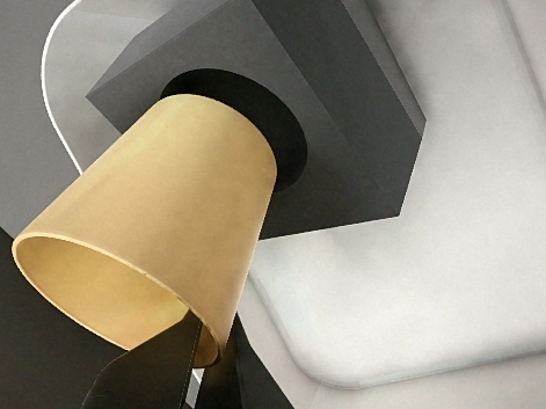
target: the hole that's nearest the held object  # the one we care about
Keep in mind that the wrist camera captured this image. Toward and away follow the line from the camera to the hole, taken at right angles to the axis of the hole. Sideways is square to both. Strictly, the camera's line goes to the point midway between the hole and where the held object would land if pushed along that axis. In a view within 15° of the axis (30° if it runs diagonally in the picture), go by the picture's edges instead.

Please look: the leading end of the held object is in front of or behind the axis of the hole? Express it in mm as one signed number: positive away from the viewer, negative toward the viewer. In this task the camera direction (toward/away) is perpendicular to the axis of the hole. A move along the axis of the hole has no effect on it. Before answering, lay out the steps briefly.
Leading end at [210, 151], hole at [230, 138]
Gap along the axis ≈ 6.9 mm
Pushed straight in, it lands at [217, 140]
Its miss has a component of 8.2 px away from the viewer
Scale that way ≈ 1.64 px/mm
Offset = 8.2 / 1.64 = 5.0 mm
Answer: 5.0
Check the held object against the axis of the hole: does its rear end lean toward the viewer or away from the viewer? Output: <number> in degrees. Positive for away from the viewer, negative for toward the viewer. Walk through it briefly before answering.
If it were straight, the held object would be seen about 51° from end-on
It's seen about 51° from end-on
Its rear end leans 51 - 51 = 0°
Answer: 0
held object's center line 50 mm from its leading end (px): [152, 247]
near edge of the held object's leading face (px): [235, 107]
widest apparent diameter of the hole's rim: 162 px
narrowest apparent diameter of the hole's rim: 108 px
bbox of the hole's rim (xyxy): [158, 68, 307, 194]
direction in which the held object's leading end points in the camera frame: [0.40, -0.77, 0.49]
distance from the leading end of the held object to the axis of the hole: 6.4 mm
